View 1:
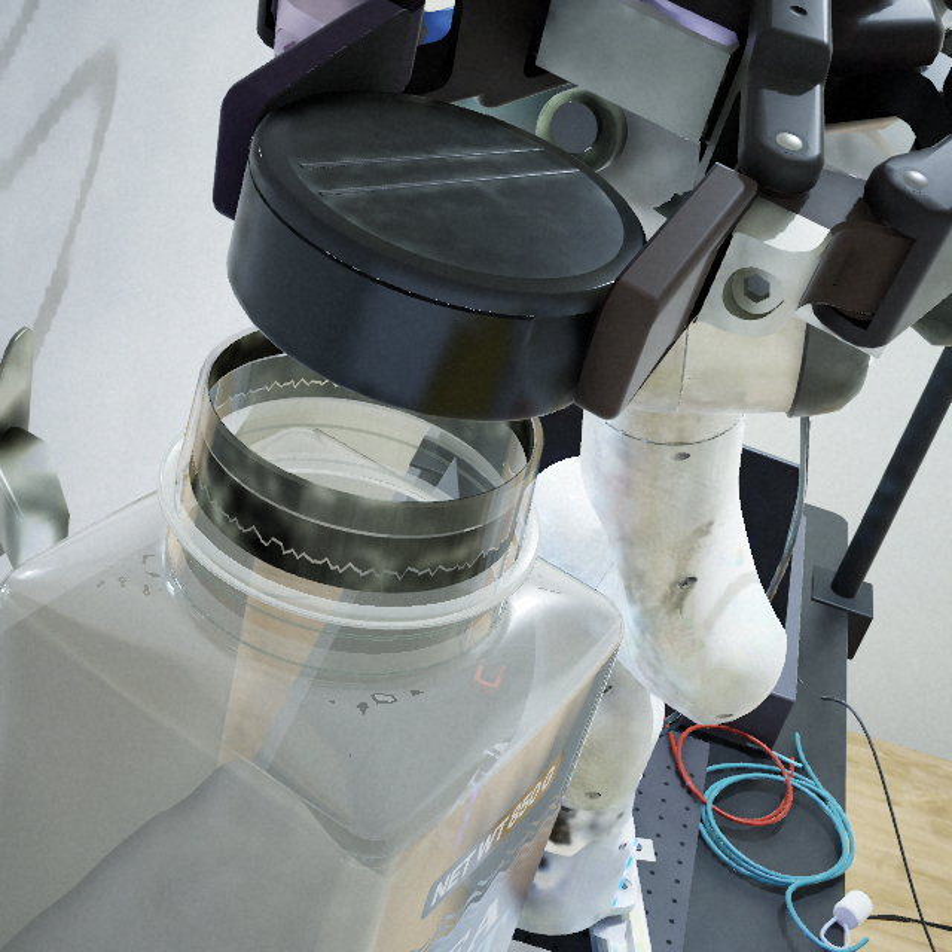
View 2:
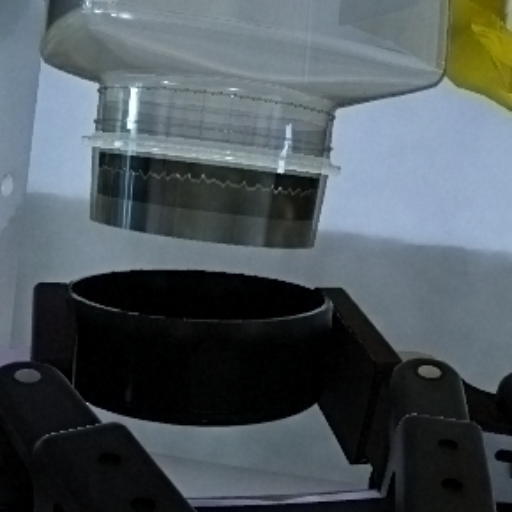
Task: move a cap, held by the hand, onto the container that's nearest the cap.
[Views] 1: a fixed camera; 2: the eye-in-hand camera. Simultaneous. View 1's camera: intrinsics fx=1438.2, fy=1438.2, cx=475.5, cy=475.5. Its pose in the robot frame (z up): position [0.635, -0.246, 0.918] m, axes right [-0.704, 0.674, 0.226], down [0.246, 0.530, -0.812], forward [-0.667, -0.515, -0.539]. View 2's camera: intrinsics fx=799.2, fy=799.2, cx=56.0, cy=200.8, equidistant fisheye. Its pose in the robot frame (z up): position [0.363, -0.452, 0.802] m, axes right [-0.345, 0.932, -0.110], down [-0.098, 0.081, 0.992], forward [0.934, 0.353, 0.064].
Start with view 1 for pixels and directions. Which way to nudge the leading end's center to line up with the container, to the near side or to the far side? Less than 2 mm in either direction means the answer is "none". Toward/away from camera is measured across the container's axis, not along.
Near side

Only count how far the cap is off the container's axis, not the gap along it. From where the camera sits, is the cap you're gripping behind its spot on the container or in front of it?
Behind

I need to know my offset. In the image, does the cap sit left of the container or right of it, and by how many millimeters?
Right of it, 3.0 mm

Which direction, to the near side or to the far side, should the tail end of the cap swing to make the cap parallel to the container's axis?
Far side

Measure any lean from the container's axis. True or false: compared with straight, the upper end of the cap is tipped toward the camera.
True

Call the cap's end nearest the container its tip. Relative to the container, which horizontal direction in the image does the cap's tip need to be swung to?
Right

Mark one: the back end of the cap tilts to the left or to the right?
right

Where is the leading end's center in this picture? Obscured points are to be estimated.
[419, 304]

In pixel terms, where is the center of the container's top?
[374, 403]

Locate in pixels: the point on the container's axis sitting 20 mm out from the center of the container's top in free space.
[403, 275]

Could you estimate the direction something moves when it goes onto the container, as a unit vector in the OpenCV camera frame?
[-0.23, 0.81, 0.54]

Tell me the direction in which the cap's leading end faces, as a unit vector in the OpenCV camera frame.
[-0.29, 0.77, 0.57]

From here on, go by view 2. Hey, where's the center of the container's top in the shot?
[201, 231]

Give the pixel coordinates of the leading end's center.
[198, 291]

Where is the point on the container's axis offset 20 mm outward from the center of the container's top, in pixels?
[189, 322]

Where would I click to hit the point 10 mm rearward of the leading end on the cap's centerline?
[195, 339]

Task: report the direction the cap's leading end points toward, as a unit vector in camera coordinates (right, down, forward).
[0.03, -1.00, -0.08]

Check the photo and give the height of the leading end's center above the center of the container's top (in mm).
11.3

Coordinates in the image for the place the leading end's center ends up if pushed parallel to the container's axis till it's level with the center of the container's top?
[205, 236]

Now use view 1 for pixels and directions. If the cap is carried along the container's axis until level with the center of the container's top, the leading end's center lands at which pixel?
[403, 372]
